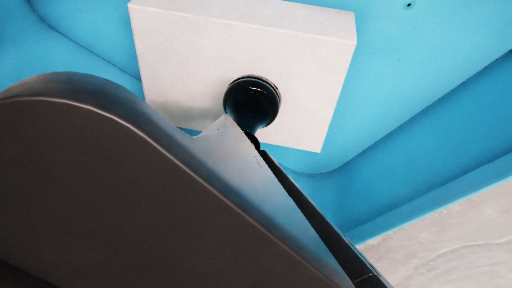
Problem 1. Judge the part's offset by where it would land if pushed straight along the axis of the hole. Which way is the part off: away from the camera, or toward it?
toward
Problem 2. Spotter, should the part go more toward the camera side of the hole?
No
